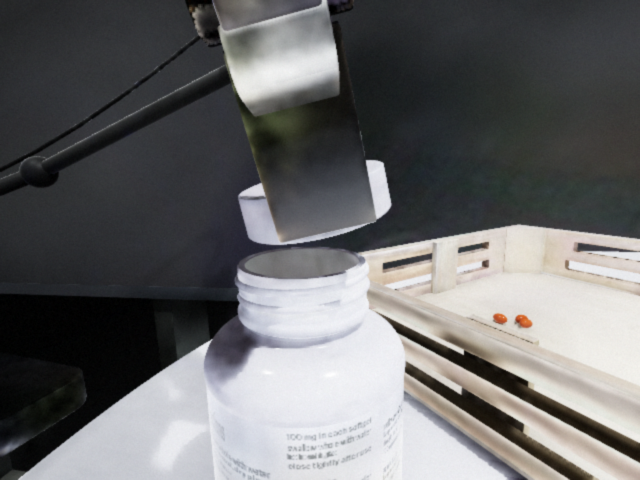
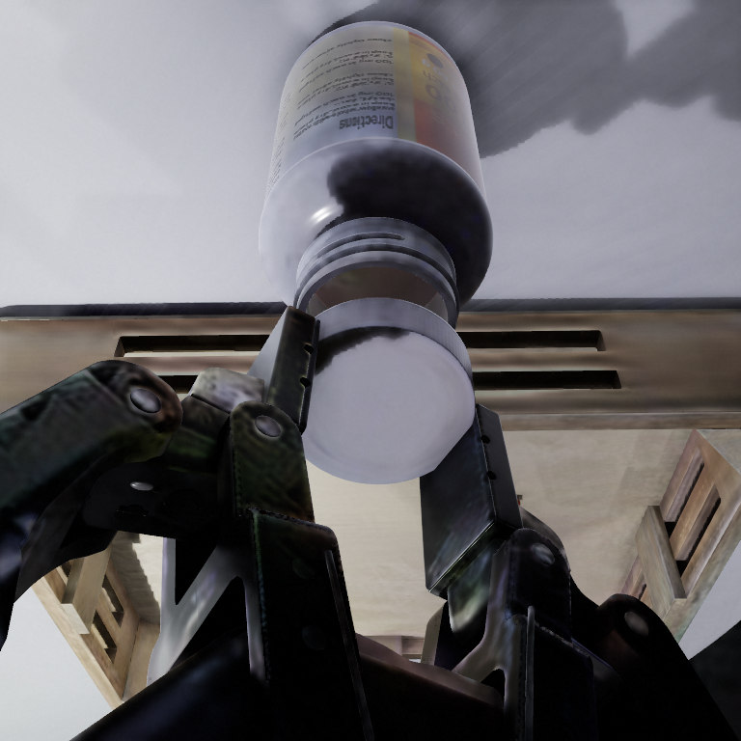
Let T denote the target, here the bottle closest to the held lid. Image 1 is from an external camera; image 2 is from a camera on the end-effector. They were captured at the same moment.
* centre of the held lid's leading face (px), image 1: [318, 217]
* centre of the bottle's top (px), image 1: [302, 260]
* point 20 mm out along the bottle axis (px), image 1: [299, 186]
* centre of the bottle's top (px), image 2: [376, 323]
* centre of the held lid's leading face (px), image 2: [377, 380]
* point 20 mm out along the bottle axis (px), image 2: [377, 392]
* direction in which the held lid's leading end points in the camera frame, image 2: [0.01, -0.54, 0.84]
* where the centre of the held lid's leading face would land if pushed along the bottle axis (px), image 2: [377, 342]
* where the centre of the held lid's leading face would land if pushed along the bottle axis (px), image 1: [319, 257]
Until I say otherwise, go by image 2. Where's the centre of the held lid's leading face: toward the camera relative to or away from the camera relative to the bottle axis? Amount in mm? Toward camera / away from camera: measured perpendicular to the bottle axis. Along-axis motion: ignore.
6 mm away
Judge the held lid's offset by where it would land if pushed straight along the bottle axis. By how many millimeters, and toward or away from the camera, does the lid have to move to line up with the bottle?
6 mm toward the camera.
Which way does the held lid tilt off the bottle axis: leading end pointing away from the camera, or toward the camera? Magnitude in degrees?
13° away
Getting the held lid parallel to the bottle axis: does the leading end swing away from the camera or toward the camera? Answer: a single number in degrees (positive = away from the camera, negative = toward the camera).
-13
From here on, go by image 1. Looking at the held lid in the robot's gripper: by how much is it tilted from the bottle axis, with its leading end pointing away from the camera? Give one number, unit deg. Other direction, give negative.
7
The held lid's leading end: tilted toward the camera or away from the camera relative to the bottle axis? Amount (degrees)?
7° away
